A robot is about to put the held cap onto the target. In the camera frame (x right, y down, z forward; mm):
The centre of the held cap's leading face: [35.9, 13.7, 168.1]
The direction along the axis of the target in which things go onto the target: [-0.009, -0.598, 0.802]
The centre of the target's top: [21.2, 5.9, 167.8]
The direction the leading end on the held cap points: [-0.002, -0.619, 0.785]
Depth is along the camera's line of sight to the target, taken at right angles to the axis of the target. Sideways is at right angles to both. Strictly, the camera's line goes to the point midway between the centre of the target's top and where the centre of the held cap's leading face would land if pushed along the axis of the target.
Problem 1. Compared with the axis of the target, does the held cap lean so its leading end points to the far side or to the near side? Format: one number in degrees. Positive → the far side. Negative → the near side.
-1
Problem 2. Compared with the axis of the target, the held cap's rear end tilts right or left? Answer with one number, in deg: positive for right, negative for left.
-1
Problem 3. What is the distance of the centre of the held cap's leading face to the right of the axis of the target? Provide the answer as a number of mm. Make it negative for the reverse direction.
12.5
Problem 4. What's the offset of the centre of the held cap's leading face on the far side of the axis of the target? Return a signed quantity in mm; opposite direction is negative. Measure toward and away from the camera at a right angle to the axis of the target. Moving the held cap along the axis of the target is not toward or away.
10.1
